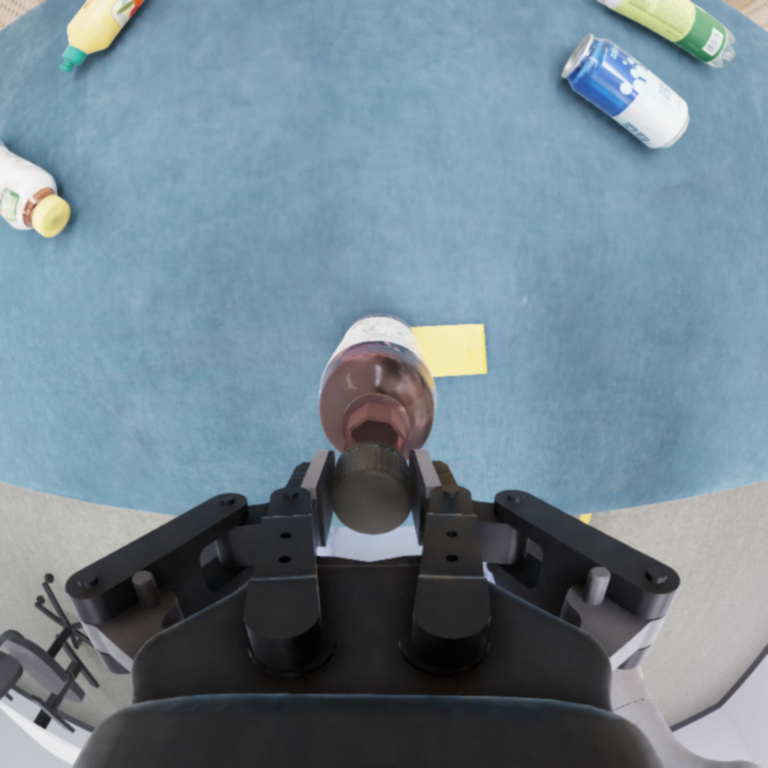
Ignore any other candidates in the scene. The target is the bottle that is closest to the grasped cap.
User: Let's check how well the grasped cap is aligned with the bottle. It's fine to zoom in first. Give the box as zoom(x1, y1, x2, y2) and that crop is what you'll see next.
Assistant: zoom(300, 380, 490, 570)
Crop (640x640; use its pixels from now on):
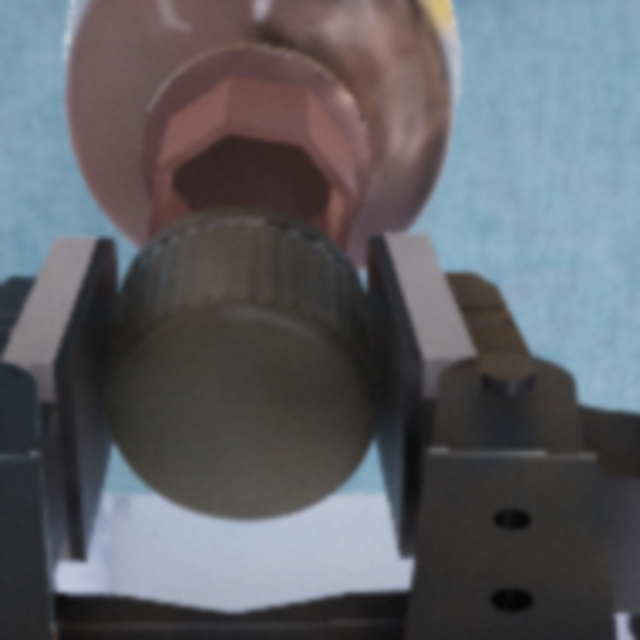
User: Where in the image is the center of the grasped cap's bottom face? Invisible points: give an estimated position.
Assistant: (243, 320)
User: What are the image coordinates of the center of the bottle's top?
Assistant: (250, 220)
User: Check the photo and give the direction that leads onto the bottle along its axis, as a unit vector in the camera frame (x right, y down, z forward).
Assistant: [0.00, -0.27, 0.96]
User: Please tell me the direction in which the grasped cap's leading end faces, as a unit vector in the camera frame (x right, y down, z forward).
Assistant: [-0.02, -0.35, 0.94]
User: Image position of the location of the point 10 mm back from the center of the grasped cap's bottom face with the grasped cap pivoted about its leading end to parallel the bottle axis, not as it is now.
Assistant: (241, 363)
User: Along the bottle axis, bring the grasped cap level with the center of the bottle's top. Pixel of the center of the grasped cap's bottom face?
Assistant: (244, 300)
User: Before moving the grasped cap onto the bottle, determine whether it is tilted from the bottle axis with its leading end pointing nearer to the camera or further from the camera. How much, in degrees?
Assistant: 4 deg nearer
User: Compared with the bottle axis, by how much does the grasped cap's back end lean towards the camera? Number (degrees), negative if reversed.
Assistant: -4
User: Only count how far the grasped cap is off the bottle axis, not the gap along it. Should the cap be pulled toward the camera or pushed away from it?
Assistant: pulled
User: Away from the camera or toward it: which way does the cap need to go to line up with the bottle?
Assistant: toward
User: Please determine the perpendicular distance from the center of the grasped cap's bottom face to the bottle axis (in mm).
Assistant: 10.8
